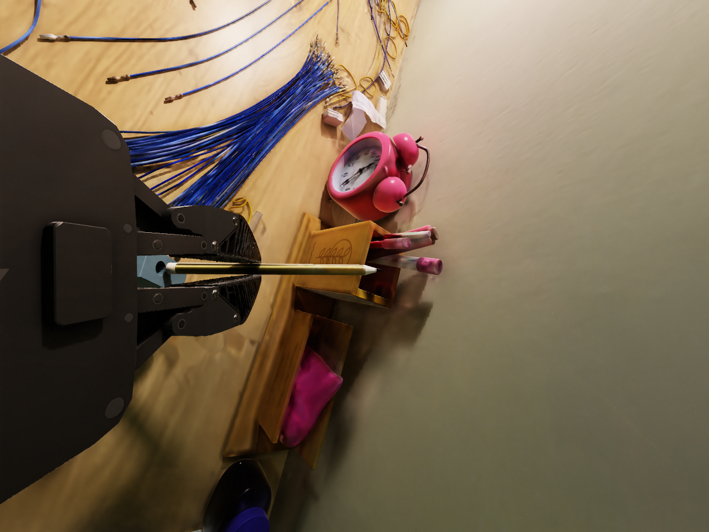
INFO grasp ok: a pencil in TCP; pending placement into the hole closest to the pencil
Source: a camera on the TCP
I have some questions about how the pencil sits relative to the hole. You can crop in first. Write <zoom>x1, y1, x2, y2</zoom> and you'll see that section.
<zoom>140, 210, 240, 310</zoom>
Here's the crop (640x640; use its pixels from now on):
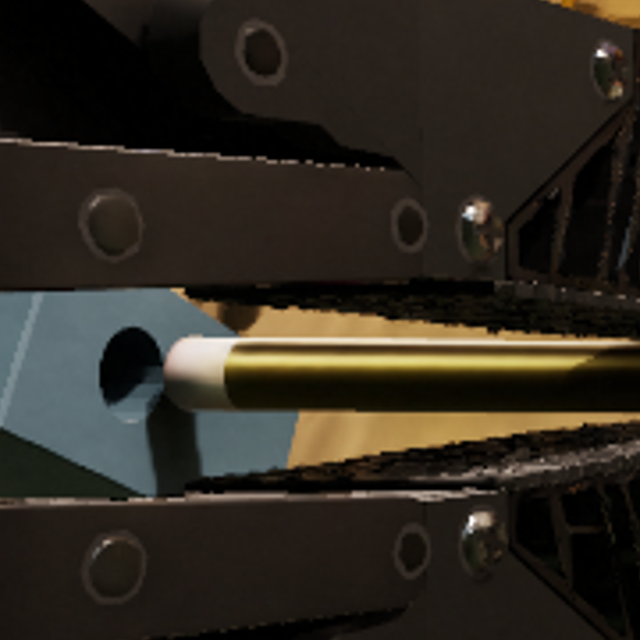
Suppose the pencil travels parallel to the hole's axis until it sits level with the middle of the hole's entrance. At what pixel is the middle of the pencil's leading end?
[162, 373]
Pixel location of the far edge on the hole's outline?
[164, 374]
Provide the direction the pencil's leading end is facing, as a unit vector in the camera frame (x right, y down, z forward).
[-0.99, -0.01, -0.12]
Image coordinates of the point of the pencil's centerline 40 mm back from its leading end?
[542, 377]
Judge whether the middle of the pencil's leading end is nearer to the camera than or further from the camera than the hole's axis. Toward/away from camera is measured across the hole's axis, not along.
Further
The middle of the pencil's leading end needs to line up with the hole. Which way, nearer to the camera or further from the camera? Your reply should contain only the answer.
Nearer
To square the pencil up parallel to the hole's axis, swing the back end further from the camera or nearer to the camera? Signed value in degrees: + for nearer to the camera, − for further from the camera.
1
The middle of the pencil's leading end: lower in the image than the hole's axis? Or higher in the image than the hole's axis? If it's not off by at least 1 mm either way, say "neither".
neither
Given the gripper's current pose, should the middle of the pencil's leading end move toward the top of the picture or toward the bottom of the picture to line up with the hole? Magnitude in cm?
Down, 0.01 cm
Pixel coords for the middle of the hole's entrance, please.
[132, 374]
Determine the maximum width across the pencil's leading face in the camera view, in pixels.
73 px
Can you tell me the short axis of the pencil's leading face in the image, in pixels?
46 px
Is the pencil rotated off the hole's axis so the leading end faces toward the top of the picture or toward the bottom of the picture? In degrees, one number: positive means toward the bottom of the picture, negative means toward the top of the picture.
0
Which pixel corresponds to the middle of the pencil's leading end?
[181, 373]
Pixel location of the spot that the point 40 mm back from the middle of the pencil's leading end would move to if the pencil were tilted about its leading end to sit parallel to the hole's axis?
[539, 377]
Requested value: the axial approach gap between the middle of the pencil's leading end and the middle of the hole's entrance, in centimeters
0.20 cm
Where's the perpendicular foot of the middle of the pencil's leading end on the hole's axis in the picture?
[151, 374]
